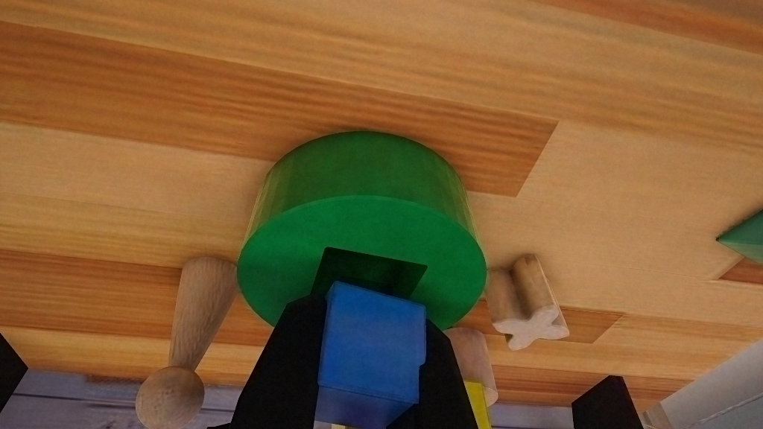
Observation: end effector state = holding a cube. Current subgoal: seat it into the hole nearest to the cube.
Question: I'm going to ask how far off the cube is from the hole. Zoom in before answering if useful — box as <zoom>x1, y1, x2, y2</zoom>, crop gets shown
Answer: <zoom>180, 119, 490, 429</zoom>
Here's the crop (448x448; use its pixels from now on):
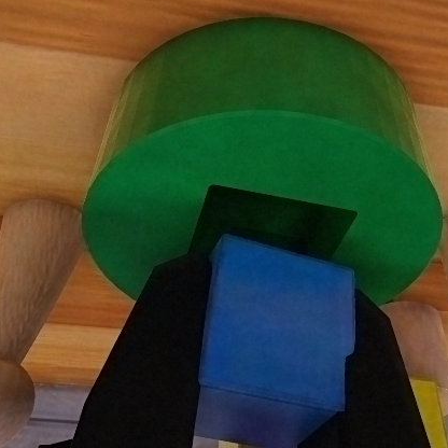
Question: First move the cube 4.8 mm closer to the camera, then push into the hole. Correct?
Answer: Not yet. Tilt the cube's back end 5 degrees right and 4 degrees closer to the camera, pivoting on its leading end. Roll it 6 degrees counterclockwise, as seen from its back end. Then make that move, and guide it straight in.
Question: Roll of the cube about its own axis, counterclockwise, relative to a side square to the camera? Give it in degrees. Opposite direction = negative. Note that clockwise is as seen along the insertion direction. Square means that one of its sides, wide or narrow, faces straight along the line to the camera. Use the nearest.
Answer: -18
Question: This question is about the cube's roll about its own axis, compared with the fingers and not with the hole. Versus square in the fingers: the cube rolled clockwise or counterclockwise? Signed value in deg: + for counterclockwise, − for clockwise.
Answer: -6
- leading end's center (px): (264, 282)
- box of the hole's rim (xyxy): [179, 183, 359, 296]
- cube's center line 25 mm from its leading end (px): (252, 402)
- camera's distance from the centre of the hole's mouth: 13.2 cm
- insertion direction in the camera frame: [-0.02, -0.69, 0.73]
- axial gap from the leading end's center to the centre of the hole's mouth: 6.0 mm
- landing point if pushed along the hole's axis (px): (264, 259)
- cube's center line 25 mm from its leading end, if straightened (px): (263, 398)
